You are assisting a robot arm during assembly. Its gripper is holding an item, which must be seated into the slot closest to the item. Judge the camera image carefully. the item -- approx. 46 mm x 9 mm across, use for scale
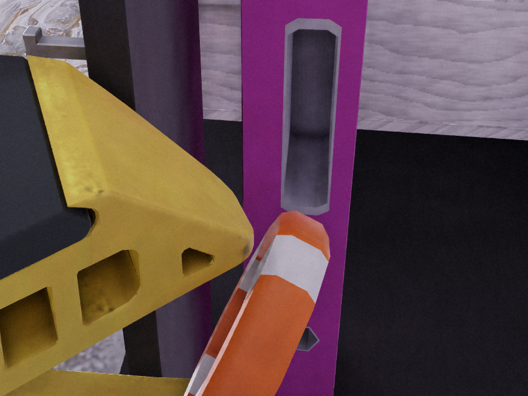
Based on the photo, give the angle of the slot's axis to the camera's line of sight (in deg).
35.8°

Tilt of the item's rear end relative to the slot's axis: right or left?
Left

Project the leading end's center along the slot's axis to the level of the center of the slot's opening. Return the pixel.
(291, 150)

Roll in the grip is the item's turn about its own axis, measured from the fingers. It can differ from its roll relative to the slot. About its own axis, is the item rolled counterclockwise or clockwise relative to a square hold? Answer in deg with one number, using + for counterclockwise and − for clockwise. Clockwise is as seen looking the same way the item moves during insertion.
-18.9

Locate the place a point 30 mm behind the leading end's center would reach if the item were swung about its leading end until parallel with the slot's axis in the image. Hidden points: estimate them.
(269, 384)

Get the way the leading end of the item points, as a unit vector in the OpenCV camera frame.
[0.38, -0.52, 0.76]

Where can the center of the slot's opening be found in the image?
(308, 124)

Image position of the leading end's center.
(281, 252)

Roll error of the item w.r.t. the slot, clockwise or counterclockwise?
Clockwise

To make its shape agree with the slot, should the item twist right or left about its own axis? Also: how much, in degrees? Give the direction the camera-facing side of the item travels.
Left, 21.2°

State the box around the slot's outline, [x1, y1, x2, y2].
[282, 28, 338, 208]

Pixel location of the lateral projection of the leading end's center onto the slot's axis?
(301, 225)

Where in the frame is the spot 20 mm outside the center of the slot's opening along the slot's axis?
(304, 183)

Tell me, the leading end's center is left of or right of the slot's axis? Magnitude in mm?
Left, 3.3 mm

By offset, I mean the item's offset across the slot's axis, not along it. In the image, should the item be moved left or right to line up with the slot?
Right

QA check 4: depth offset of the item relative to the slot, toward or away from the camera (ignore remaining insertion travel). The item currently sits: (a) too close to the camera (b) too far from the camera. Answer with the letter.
b

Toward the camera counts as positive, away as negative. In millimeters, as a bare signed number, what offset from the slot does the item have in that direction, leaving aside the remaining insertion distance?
-7.4

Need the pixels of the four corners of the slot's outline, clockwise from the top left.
(287, 28), (338, 30), (326, 208), (282, 204)

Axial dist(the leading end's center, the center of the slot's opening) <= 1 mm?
No

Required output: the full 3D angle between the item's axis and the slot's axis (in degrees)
11.1°
